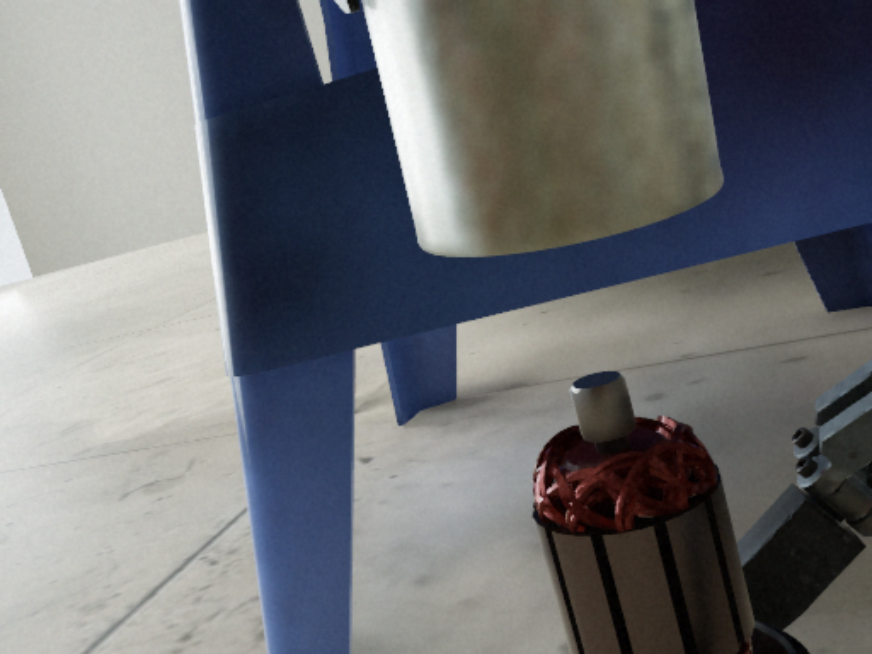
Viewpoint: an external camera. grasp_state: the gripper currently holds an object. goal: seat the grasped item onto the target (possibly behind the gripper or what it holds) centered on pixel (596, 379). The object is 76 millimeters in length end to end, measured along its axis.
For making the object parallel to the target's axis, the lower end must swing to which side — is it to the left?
no
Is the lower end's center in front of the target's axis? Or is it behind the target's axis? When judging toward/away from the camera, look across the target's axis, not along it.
in front
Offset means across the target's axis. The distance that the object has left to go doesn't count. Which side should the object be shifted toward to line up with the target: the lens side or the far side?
the far side
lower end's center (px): (567, 210)
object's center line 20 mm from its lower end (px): (546, 107)
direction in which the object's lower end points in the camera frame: [0.23, 0.93, 0.28]
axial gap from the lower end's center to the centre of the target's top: 35.7 mm
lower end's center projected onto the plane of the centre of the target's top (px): (610, 382)
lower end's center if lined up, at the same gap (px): (553, 211)
